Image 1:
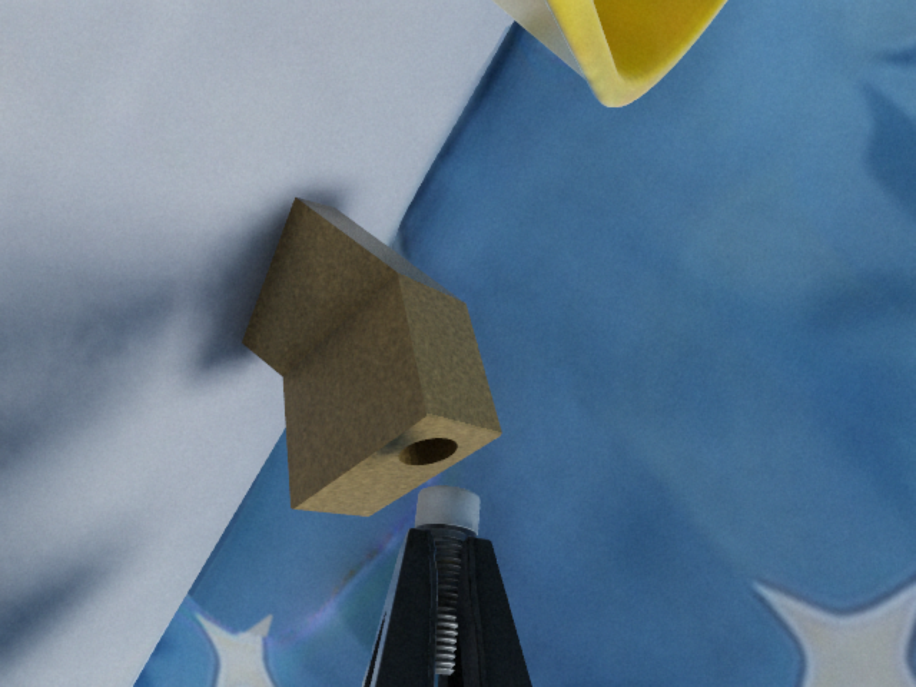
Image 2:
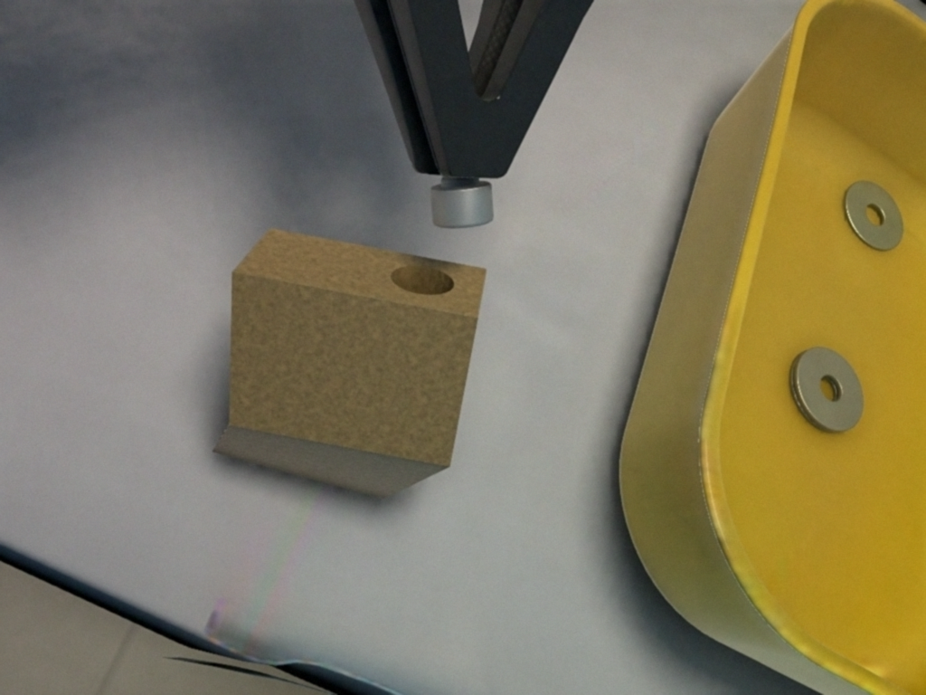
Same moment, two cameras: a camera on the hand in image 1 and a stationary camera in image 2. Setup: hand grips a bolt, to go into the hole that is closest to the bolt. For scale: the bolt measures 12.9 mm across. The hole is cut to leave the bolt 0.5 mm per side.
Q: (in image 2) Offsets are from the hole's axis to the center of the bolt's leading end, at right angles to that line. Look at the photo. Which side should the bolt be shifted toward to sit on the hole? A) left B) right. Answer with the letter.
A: A
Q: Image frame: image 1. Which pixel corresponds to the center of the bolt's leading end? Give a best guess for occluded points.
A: (449, 494)
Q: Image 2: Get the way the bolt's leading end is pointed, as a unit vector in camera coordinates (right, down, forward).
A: [0.08, 0.94, 0.32]
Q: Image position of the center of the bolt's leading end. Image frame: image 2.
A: (463, 223)
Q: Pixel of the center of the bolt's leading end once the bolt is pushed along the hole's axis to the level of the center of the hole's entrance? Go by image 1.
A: (437, 437)
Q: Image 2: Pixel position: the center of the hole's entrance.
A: (422, 279)
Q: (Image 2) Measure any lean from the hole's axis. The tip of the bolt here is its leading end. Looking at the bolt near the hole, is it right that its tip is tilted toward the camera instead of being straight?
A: Yes
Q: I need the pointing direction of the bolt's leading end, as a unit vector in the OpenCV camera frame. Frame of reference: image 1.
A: [0.09, -0.86, 0.51]
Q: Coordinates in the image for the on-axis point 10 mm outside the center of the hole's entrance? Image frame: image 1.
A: (436, 493)
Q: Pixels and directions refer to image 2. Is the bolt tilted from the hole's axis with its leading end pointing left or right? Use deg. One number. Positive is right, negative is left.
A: 14
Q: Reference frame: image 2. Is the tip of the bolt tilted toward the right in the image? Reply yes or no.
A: yes
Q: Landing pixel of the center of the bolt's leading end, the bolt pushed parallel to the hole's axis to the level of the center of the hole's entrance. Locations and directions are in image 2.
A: (454, 279)
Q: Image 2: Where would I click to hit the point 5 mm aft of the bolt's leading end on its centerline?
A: (461, 199)
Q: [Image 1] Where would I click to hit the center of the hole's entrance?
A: (428, 452)
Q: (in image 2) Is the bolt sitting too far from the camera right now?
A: Yes
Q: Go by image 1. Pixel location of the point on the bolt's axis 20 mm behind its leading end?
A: (439, 596)
